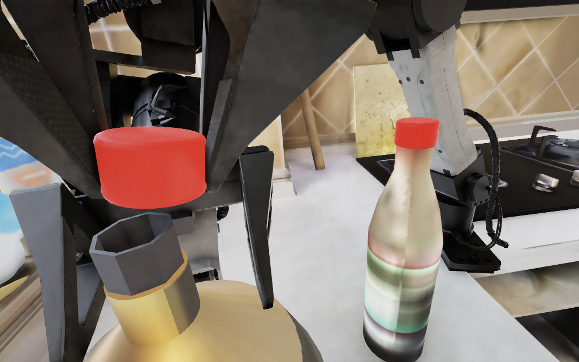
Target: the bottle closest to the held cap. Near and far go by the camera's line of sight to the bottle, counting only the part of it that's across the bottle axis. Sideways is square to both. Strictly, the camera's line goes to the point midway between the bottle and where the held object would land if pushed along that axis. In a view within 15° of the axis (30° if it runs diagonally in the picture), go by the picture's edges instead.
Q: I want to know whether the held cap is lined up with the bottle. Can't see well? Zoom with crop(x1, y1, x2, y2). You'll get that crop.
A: crop(70, 50, 330, 310)
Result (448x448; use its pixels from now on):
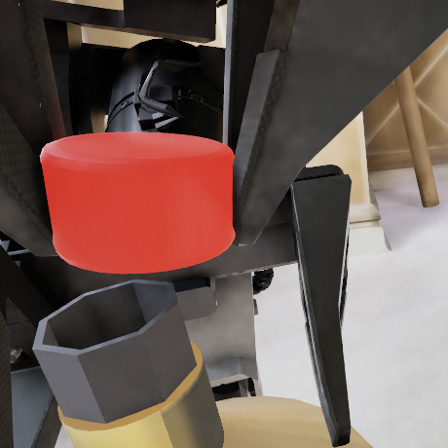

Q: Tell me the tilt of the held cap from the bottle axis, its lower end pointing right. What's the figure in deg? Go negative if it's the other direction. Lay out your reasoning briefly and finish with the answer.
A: Lower end at [152, 243]
20 mm back along its center line: [144, 143]
If it were straight, that would be at [122, 145]
The difference has a component of 21.3 px right
At about 6.0 px/mm, that's 21.3 / 6.0 = 3.6 mm
Its top leans asin(3.6 / 20) = 10° that way, so its lower end points left
=> -10

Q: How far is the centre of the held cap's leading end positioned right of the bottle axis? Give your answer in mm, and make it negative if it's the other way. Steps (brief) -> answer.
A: Lower end at [152, 243], bottle at [110, 311]
Gap along the axis ≈ 11.8 mm
Pushed straight on, it lands at [167, 293]
Its miss has a component of 60.5 px right
Scale that way ≈ 5.57 px/mm
Offset = 60.5 / 5.57 = 10.9 mm
=> 10.9
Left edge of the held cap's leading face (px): [56, 254]
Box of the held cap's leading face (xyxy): [57, 218, 234, 278]
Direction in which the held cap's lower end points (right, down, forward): [-0.09, 0.94, 0.32]
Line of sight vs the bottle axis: 64°
